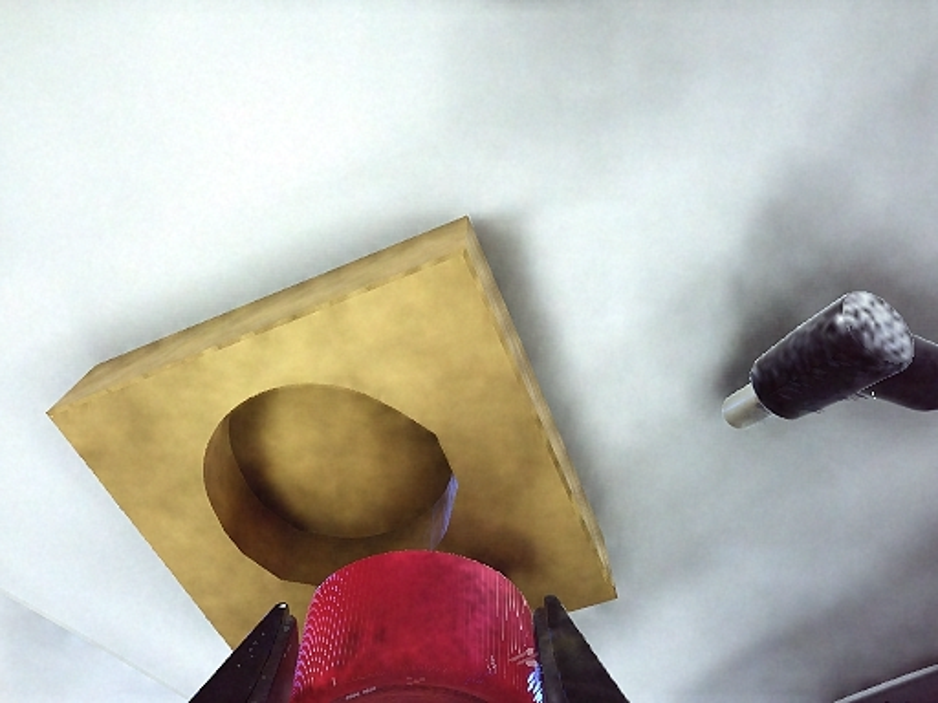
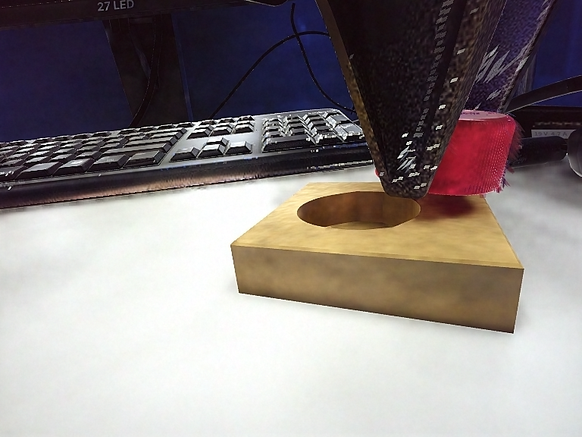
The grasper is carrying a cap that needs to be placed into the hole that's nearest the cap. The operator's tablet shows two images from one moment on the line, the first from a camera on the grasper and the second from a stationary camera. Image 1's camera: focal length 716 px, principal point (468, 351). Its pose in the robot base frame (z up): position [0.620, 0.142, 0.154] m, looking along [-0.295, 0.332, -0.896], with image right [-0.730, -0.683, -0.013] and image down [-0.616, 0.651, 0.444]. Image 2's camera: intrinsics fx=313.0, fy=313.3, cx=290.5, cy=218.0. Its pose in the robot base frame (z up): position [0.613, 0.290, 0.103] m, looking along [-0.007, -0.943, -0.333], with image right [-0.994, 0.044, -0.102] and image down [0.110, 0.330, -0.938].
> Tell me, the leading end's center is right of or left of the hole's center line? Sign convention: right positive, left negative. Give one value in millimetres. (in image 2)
21.8
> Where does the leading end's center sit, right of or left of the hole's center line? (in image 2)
right
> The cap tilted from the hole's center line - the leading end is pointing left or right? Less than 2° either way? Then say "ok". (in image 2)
left
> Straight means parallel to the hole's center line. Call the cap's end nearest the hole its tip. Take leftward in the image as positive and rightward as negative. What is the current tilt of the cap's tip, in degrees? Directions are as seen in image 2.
7°
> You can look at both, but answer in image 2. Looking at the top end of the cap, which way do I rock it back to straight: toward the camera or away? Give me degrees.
Away from the camera, 3°
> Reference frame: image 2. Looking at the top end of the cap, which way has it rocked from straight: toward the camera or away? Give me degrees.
Toward the camera, 3°
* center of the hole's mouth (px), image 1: (330, 494)
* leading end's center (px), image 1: (425, 623)
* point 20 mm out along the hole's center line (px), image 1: (297, 602)
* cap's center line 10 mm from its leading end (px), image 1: (422, 689)
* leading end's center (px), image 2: (437, 180)
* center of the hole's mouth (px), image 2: (357, 207)
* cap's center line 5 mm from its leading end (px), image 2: (440, 162)
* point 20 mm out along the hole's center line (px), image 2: (355, 138)
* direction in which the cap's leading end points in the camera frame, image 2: [0.00, 0.91, 0.41]
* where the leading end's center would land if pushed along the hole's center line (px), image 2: (436, 202)
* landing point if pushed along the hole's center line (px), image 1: (428, 588)
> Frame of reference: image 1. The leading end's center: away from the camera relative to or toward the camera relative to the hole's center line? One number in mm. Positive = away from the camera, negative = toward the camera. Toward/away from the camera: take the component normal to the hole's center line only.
14.7
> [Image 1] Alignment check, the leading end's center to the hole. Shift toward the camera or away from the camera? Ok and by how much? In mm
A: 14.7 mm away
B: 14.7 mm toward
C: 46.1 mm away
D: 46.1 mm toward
B
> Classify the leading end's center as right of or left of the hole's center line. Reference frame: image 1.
right
